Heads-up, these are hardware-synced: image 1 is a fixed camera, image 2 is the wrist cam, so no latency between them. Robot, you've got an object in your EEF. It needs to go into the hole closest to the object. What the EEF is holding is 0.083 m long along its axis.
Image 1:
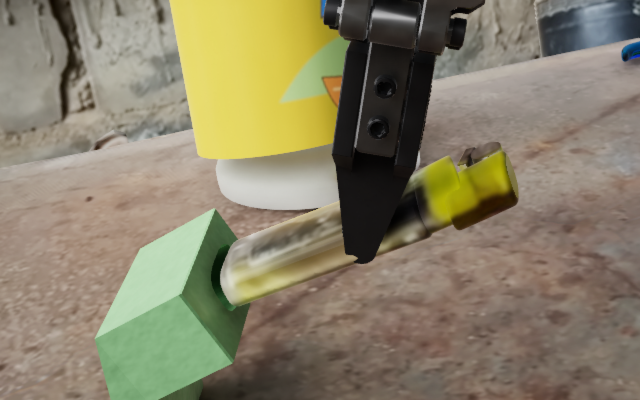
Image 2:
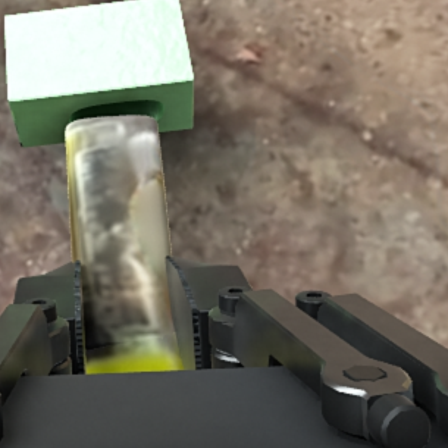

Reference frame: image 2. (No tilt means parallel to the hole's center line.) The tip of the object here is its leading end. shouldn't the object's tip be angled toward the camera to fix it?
no
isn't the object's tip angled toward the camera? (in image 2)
yes
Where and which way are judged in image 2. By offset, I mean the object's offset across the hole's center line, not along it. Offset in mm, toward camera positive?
0.7 mm
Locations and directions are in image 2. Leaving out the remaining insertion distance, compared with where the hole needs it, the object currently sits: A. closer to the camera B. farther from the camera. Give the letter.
A
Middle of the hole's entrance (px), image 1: [228, 276]
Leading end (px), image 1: [232, 274]
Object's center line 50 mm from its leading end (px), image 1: [395, 211]
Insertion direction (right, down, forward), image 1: [-0.84, 0.44, 0.32]
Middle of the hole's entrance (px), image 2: [116, 115]
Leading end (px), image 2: [110, 123]
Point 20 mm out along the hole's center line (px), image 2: [125, 182]
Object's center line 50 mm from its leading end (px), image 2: [128, 313]
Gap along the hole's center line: 2.6 mm
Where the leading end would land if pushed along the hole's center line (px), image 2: [109, 115]
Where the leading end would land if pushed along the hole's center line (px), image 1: [225, 278]
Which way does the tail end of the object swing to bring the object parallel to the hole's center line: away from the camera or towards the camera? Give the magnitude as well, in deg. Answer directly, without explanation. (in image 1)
Towards, 1.1°
